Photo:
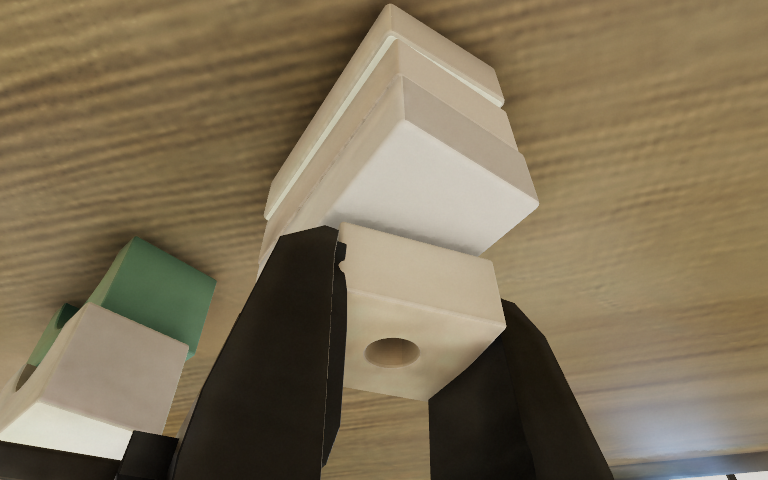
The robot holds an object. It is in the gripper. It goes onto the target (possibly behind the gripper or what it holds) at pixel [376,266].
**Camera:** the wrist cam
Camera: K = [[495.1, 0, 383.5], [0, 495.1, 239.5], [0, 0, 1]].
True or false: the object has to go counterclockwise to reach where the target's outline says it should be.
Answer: False.

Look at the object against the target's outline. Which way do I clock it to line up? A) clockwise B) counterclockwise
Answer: A

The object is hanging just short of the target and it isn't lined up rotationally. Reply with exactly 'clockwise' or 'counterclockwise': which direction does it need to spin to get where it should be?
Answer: clockwise

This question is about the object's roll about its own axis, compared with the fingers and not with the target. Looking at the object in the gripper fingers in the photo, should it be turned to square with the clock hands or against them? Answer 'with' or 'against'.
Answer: with

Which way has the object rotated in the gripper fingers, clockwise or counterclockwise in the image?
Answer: Counterclockwise

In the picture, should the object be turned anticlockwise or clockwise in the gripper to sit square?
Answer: clockwise

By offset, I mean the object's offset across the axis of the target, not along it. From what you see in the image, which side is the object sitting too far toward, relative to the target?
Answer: The right

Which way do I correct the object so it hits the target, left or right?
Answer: left

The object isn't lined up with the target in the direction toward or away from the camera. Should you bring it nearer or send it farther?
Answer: Nearer
